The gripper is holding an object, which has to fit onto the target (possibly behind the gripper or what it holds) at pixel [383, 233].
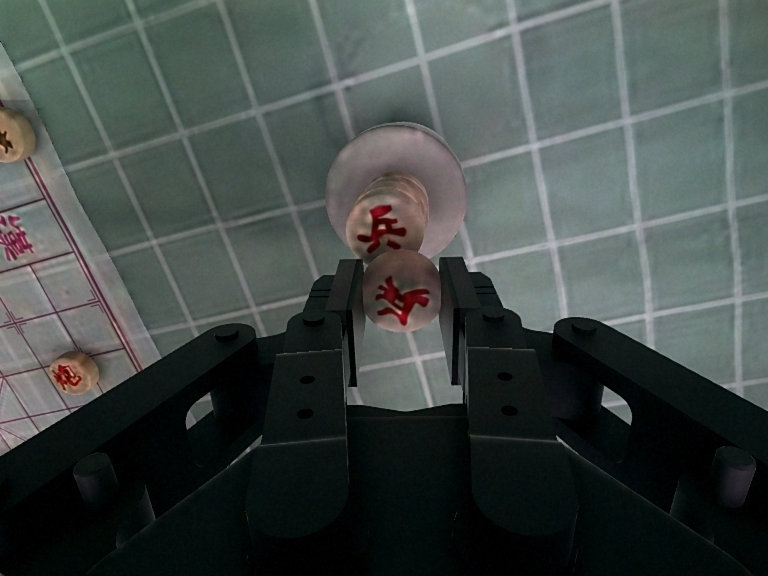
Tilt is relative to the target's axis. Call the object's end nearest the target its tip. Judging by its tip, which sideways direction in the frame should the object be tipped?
Right
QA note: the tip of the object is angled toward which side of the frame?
Left
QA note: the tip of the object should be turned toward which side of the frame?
Right
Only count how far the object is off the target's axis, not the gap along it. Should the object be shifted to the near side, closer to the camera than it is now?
Yes
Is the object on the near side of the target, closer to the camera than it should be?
No
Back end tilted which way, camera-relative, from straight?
Away from the camera.
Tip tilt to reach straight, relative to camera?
5° away from the camera.
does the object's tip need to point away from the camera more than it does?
yes
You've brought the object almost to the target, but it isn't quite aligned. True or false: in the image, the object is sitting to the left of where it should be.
False
